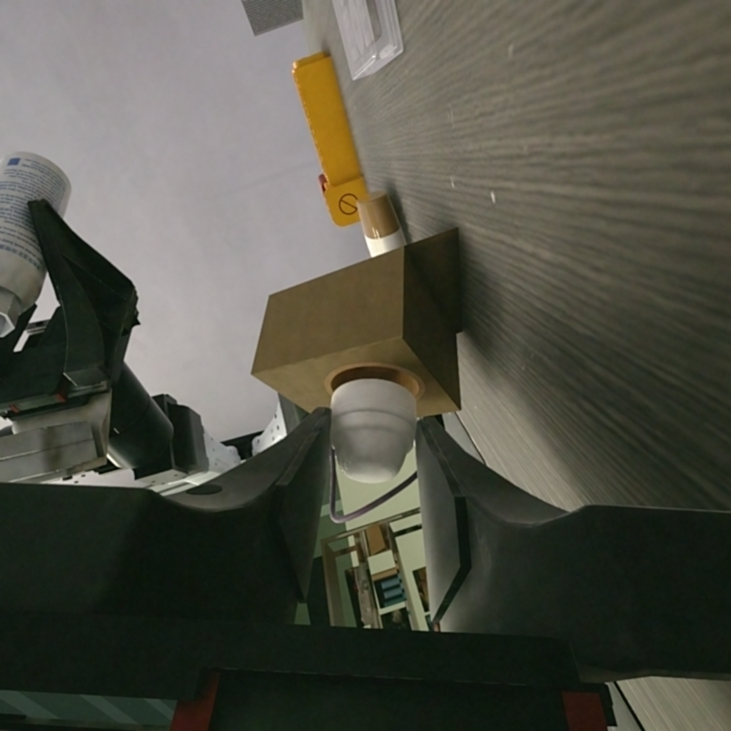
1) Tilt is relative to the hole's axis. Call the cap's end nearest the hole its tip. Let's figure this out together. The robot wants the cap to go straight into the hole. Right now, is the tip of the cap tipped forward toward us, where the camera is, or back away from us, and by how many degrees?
Back away from us, 7 degrees.

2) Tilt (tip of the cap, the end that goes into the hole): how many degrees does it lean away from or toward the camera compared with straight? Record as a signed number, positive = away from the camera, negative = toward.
7°

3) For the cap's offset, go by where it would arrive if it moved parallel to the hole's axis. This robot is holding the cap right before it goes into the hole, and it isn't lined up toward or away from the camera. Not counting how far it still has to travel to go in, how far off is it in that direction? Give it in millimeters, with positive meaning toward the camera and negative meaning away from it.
+3.5 mm
